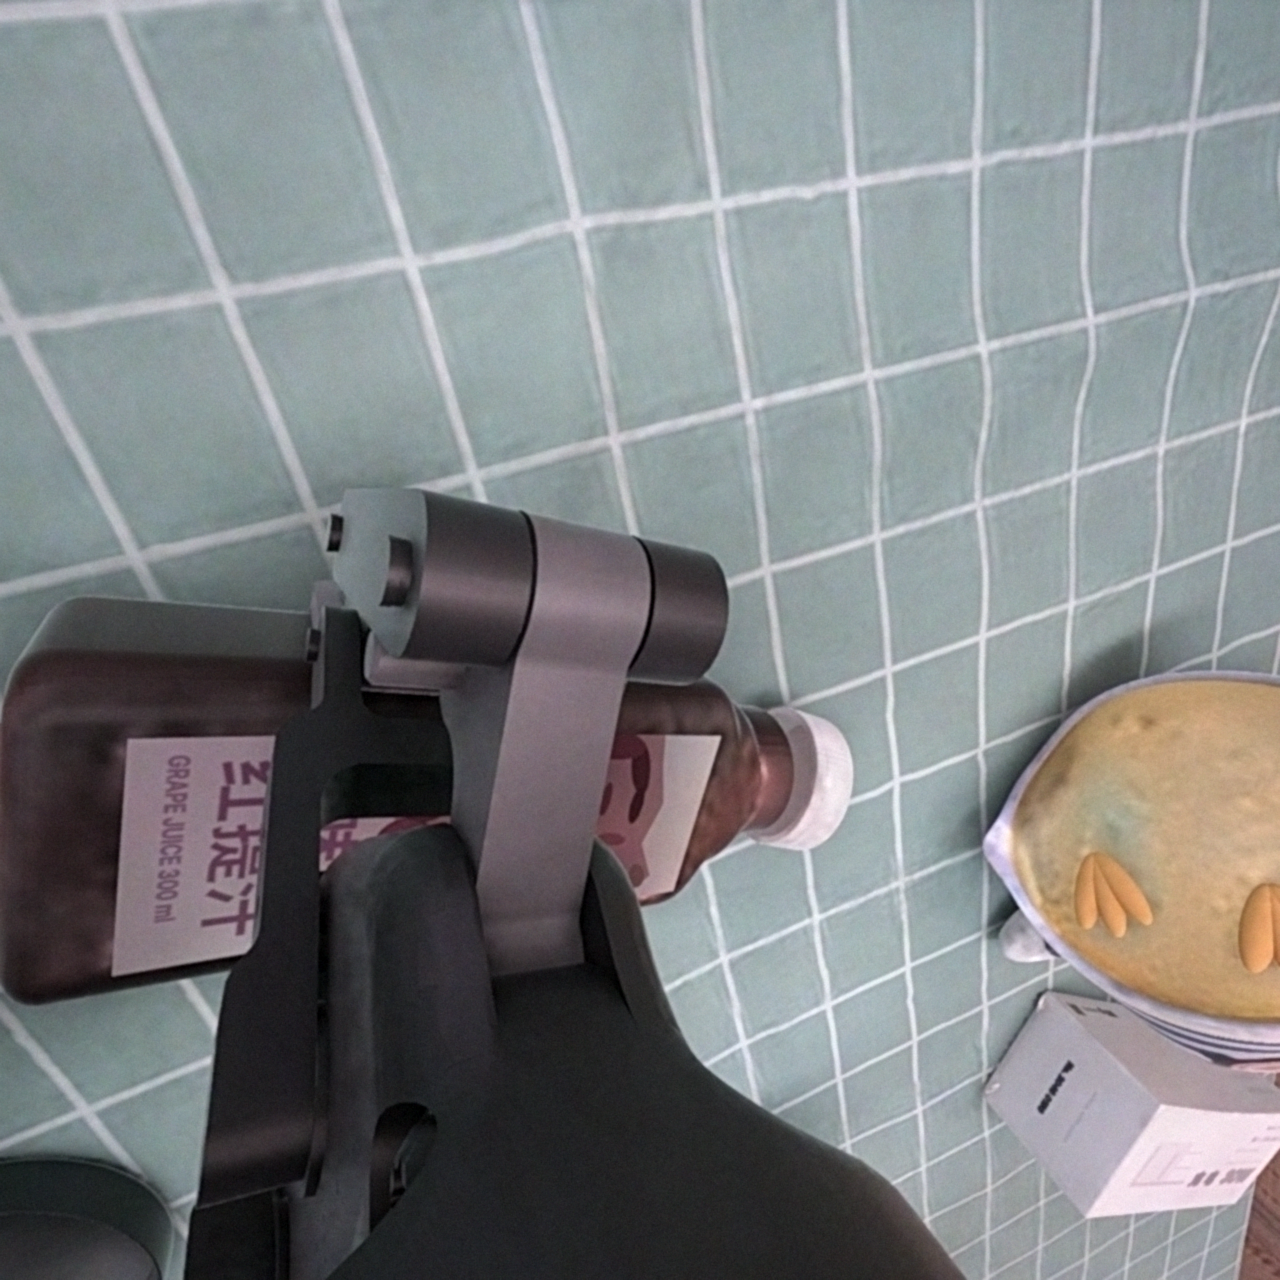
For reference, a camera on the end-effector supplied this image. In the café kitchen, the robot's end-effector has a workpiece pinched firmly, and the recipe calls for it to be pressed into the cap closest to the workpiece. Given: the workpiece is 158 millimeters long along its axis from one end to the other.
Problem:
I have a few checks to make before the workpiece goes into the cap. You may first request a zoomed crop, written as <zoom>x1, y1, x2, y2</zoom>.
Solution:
<zoom>540, 590, 890, 940</zoom>
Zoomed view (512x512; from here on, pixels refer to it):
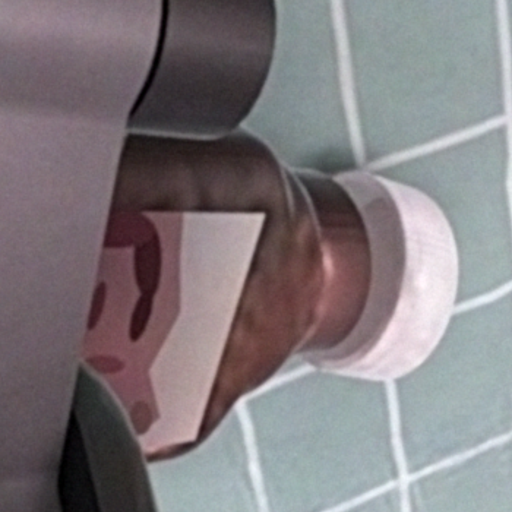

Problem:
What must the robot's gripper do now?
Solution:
Tilt the workpiece's rear end 12° toward the top of the picture and 10° to the far side, pivoting on its leading end. Then push it straight in.
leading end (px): [305, 260]
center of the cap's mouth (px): [337, 268]
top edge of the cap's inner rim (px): [357, 180]
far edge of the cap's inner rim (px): [287, 255]
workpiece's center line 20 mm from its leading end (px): [227, 262]
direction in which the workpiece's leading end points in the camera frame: [0.83, 0.08, 0.56]
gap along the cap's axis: 8.3 mm
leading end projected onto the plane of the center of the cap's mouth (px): [338, 268]
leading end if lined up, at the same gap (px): [304, 260]
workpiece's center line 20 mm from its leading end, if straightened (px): [221, 238]
